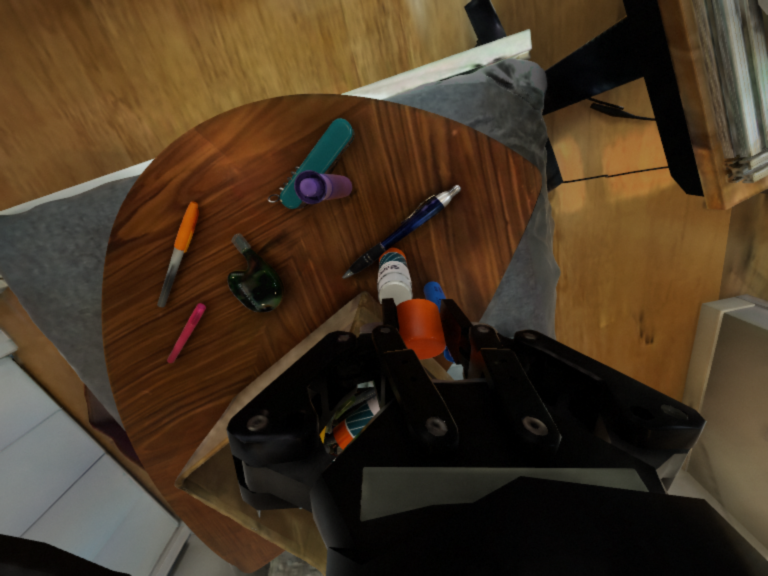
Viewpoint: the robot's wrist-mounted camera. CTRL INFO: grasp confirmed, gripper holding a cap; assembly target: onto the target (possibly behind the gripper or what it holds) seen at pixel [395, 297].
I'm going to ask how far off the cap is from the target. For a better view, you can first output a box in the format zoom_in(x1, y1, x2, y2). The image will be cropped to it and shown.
zoom_in(340, 260, 470, 390)
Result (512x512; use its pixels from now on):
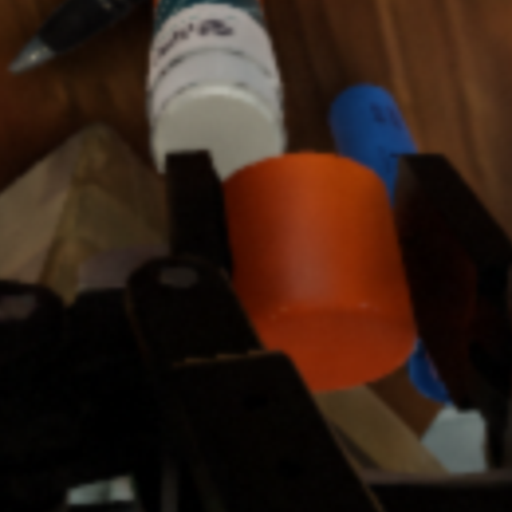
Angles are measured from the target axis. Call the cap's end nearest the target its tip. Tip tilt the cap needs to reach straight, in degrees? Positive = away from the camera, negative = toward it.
+30°
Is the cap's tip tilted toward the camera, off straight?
Yes.
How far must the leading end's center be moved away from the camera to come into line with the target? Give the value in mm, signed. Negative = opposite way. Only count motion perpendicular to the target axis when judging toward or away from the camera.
1.3
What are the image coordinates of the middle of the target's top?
[219, 147]
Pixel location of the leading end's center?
[297, 204]
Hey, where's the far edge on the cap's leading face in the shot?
[302, 251]
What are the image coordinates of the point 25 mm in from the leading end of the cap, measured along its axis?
[315, 353]
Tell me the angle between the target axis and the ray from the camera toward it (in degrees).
23°
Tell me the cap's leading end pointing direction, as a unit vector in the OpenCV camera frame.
[-0.03, -0.78, 0.63]
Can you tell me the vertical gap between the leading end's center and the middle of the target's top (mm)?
29.2 mm
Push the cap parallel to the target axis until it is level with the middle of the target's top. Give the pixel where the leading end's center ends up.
[283, 133]
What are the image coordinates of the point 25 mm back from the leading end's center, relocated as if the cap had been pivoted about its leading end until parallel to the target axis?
[313, 286]
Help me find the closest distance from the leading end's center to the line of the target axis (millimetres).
11.8 mm
